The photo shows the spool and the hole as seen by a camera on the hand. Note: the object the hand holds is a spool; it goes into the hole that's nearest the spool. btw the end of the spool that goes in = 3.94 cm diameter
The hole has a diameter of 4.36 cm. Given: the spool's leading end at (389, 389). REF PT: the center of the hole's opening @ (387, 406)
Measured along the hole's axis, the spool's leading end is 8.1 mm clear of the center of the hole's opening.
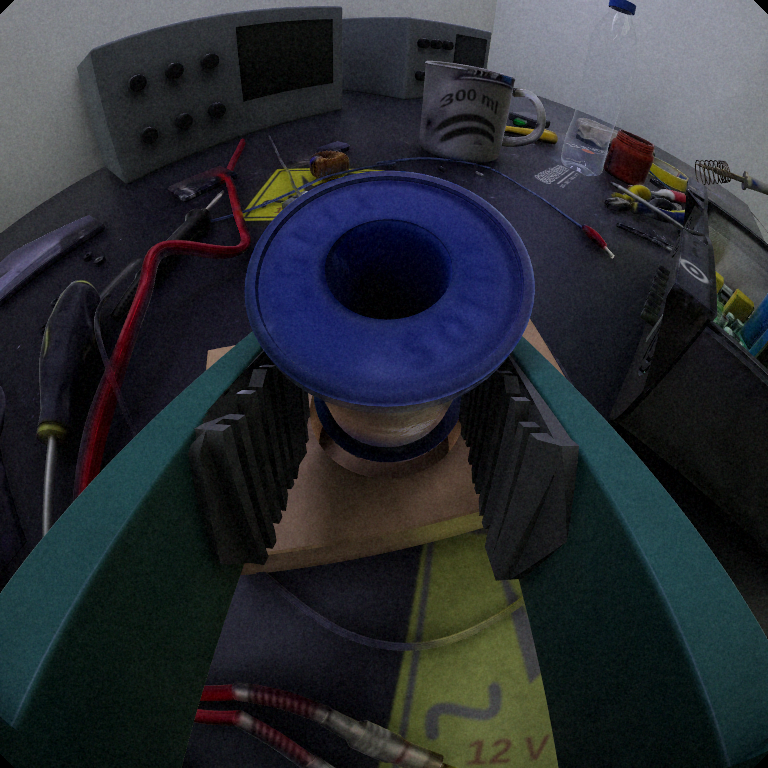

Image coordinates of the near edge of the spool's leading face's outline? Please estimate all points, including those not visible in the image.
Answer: (383, 464)

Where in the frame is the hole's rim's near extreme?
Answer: (380, 479)

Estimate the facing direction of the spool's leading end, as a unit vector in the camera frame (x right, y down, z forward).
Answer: [0.02, 0.34, 0.94]

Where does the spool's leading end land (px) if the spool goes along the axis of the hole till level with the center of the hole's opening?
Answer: (387, 405)

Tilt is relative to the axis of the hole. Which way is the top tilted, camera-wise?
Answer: Toward the camera.

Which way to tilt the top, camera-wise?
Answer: Away from the camera.

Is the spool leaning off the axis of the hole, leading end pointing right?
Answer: Yes

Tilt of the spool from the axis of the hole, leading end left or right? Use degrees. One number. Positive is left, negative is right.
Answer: -2
